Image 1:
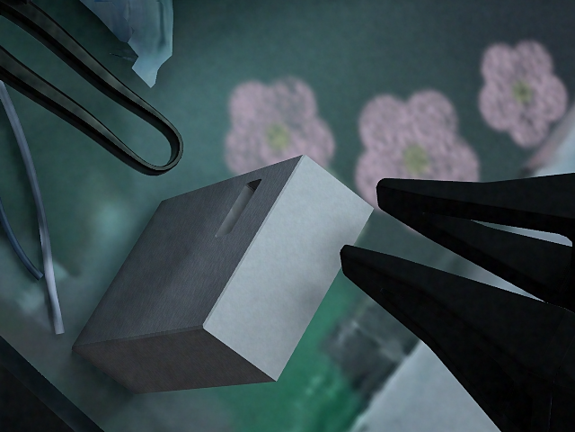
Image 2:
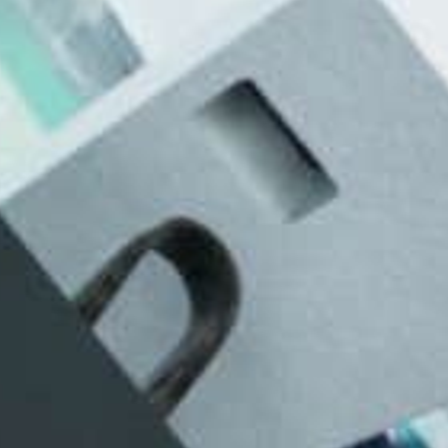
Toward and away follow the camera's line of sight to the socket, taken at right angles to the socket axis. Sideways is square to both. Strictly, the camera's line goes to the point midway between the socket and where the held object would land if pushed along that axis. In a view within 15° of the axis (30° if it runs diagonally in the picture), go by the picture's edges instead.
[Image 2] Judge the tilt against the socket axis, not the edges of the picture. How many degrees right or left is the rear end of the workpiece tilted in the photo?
5° left.

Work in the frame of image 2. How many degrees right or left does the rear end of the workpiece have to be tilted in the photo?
5° right.

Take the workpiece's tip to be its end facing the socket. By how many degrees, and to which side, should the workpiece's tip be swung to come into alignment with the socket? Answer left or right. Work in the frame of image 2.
5 degrees, left

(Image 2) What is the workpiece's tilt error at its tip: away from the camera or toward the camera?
The tip is off by 5° toward the camera.

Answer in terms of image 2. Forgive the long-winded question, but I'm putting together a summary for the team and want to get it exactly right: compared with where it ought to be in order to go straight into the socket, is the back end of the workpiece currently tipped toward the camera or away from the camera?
Away
